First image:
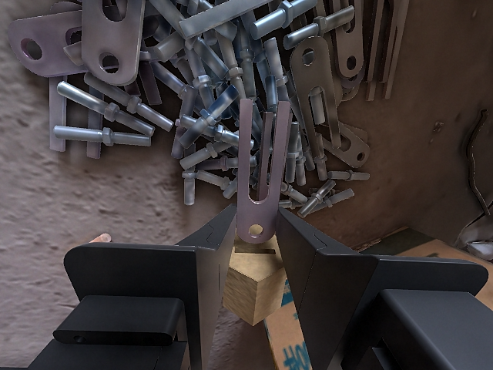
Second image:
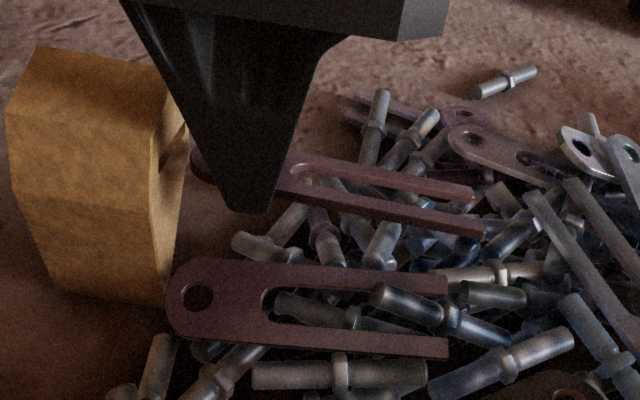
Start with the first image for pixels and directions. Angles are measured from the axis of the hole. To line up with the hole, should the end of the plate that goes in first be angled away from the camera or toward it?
away
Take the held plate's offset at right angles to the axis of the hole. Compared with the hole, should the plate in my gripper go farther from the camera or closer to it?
It should go closer to the camera.
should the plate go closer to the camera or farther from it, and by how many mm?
closer to the camera, 1.9 mm
